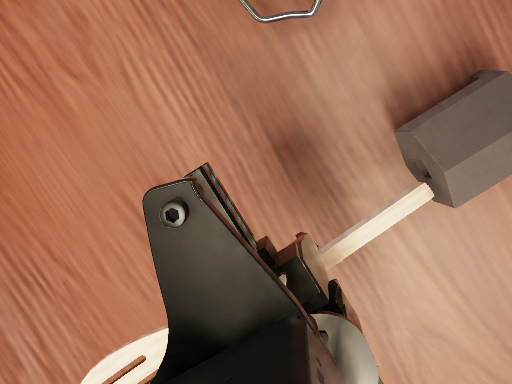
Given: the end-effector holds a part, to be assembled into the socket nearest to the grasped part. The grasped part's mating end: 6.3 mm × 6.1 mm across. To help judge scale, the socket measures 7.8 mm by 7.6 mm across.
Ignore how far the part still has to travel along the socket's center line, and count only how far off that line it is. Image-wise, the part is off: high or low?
Low

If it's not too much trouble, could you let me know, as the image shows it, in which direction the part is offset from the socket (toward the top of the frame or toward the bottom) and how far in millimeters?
Toward the bottom of the frame, 6.6 mm

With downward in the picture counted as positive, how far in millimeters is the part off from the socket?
+6.6 mm

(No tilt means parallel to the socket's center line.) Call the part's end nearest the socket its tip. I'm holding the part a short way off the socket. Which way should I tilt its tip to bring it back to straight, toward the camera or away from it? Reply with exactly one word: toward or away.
toward

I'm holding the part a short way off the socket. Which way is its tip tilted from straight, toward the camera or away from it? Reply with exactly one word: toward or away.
away

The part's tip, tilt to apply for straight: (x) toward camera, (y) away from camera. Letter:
x

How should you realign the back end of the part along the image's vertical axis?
Tilt it up
